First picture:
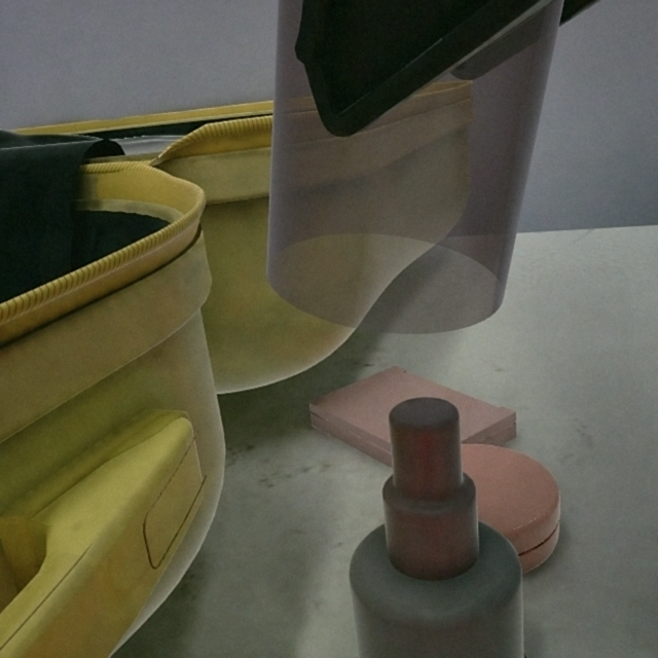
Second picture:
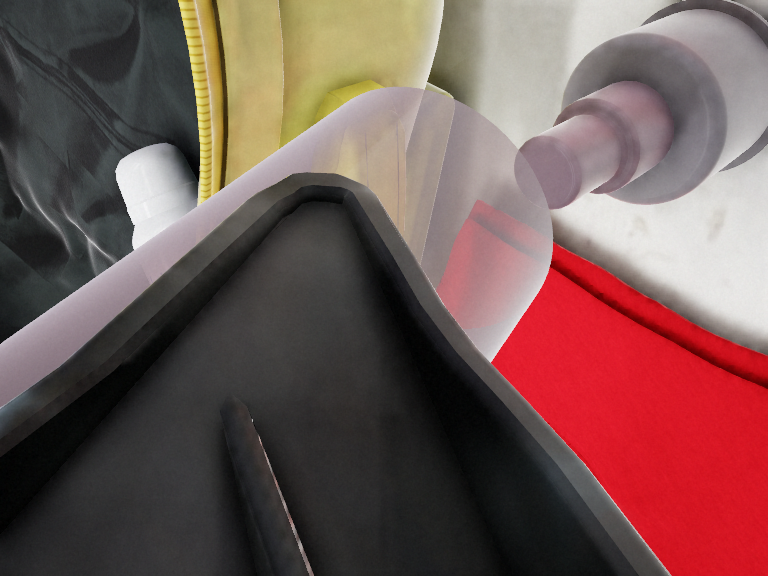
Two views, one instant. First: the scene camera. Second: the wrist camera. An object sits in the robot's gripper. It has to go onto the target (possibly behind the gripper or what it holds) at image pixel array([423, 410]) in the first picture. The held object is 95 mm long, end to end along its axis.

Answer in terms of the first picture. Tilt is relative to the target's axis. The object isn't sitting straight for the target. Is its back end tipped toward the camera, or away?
Toward
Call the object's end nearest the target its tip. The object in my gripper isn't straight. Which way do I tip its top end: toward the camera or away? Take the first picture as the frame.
Away from the camera.
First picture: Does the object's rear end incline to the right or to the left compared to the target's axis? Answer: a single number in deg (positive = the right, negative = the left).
11
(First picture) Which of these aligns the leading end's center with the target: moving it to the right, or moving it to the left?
Right
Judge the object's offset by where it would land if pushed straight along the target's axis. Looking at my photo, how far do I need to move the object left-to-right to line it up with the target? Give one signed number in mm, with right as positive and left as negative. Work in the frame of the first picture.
+6 mm
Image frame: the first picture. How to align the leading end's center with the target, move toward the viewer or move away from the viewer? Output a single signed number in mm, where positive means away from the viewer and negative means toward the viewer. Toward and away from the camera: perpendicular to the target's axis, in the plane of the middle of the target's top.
0
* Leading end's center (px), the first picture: (384, 277)
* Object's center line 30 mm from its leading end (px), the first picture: (401, 135)
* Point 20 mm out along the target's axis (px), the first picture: (417, 327)
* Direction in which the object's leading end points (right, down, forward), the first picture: [-0.07, 0.88, 0.47]
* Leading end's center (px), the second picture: (423, 217)
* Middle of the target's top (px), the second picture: (543, 174)
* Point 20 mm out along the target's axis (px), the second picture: (487, 206)
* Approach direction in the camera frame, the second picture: [0.66, -0.39, 0.64]
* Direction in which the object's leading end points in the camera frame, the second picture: [0.50, -0.54, 0.68]
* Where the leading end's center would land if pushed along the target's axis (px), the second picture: (518, 167)
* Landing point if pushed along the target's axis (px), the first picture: (395, 410)
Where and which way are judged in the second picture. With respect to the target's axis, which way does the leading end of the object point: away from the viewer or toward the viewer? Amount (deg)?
Away, 5°
